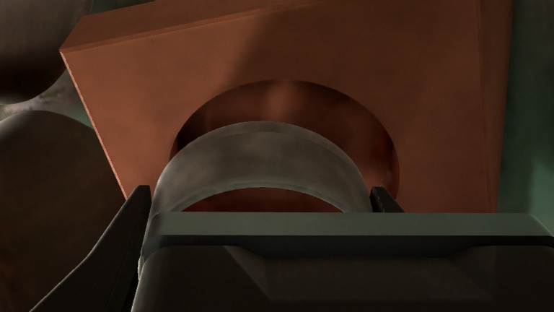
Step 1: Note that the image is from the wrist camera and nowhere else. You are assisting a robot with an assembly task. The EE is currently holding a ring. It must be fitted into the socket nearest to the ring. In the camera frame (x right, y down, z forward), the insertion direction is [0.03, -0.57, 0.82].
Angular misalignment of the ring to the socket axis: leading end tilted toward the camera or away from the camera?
Away

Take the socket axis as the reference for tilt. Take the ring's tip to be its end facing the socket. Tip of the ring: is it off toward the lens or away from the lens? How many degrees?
Away from the lens, 2°

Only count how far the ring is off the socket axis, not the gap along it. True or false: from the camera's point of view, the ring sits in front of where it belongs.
False

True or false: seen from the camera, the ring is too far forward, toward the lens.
False

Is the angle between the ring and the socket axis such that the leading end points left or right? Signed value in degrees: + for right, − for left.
-3

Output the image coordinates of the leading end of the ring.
(261, 213)

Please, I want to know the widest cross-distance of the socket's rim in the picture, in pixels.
232 px

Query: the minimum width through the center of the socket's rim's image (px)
186 px

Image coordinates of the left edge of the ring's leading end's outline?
(153, 210)

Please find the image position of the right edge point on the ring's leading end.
(368, 216)

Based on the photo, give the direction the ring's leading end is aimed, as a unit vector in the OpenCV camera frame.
[-0.02, -0.54, 0.84]

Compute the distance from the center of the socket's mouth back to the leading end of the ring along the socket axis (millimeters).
6 mm

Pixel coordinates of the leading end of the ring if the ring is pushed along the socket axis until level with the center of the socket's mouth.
(262, 199)
